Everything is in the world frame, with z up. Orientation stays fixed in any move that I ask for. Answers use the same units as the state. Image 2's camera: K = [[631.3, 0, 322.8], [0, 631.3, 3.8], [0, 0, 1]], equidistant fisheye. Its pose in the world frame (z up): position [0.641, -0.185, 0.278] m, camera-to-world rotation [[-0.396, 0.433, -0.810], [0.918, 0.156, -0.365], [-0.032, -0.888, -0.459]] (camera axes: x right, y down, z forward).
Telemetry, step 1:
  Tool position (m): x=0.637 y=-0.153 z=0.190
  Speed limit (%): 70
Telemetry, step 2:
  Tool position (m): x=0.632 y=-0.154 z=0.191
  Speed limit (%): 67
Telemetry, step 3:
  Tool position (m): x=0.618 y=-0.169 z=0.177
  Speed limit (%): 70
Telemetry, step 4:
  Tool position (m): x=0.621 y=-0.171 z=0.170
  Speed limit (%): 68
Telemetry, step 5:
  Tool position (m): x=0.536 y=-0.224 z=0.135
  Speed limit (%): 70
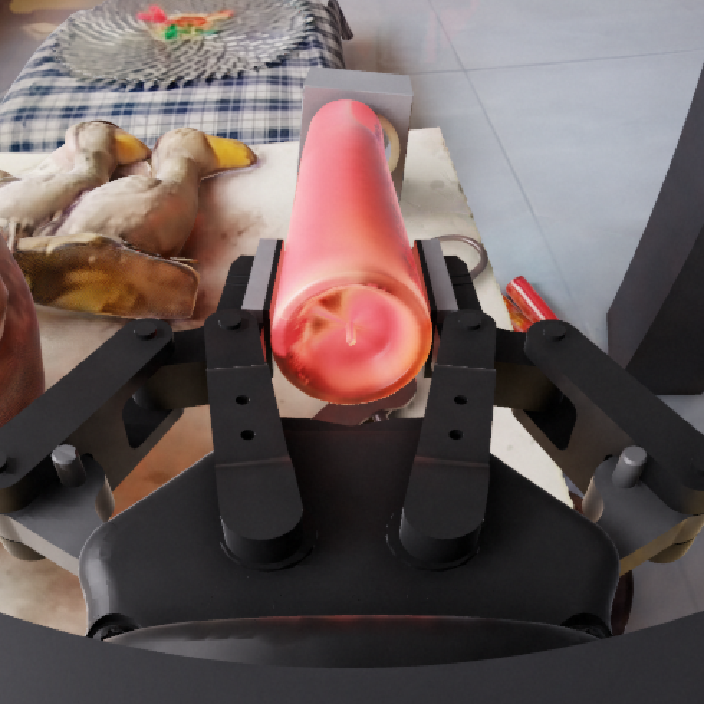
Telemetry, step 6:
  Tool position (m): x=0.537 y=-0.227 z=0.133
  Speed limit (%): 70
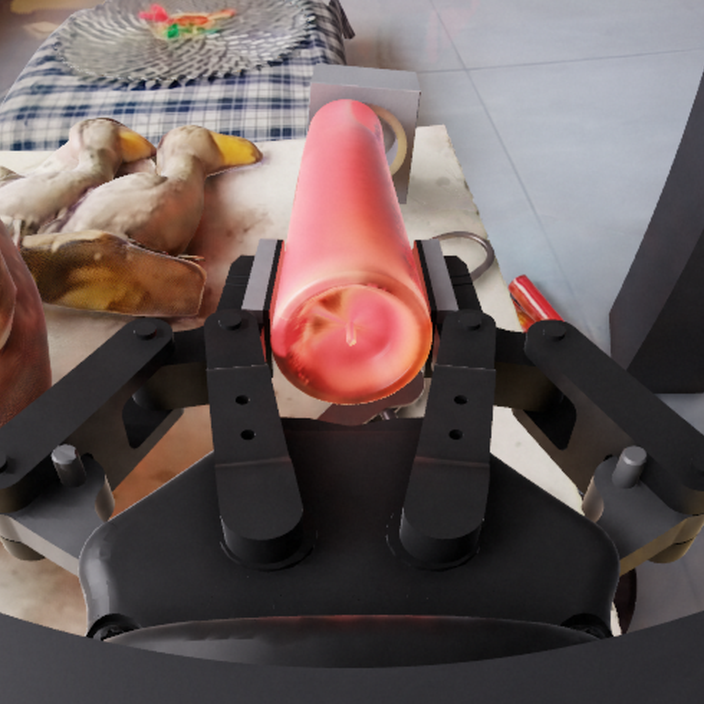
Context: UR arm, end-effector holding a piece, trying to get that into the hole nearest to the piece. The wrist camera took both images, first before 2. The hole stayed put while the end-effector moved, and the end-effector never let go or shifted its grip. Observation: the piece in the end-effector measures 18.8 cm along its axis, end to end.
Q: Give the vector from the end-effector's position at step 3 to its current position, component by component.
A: x=-0.081 y=-0.058 z=-0.044
